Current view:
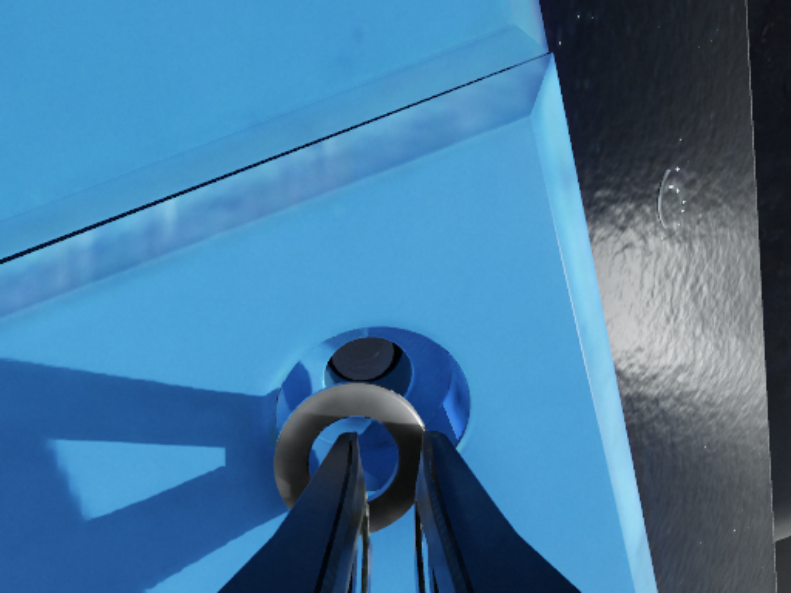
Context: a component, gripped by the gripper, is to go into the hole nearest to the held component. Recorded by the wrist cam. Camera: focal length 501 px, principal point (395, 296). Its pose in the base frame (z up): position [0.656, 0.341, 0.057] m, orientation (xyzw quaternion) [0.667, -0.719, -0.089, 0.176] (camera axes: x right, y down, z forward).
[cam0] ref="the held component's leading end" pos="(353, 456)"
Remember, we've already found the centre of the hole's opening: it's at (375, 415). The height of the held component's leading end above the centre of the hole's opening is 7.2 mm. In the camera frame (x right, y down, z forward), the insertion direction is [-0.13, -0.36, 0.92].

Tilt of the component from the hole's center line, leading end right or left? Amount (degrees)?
left, 3 degrees
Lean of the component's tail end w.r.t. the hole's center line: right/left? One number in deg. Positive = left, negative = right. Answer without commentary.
-3
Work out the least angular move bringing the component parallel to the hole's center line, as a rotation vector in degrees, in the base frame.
[-3, -17, 0]
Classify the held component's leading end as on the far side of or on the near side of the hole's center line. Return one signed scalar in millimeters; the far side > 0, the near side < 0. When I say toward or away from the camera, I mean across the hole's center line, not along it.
4
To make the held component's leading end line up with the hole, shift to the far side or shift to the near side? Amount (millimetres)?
near side, 4 mm
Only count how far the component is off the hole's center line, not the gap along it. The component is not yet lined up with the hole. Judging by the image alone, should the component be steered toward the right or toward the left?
Toward the right
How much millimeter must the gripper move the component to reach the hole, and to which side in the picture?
5 mm to the right
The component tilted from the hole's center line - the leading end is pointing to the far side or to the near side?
far side
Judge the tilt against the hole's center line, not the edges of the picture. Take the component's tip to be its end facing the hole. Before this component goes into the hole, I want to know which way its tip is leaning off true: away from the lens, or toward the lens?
Away from the lens
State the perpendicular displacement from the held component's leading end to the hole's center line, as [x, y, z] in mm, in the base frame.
[3.8, -5.2, 0.0]
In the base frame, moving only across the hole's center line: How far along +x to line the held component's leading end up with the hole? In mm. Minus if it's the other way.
4
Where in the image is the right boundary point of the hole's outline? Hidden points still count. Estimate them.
(469, 401)
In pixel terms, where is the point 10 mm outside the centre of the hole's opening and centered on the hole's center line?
(380, 446)
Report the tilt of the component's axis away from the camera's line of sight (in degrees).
22 degrees
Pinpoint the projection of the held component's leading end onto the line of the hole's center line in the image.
(378, 437)
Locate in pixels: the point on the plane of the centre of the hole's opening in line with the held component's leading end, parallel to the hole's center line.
(351, 433)
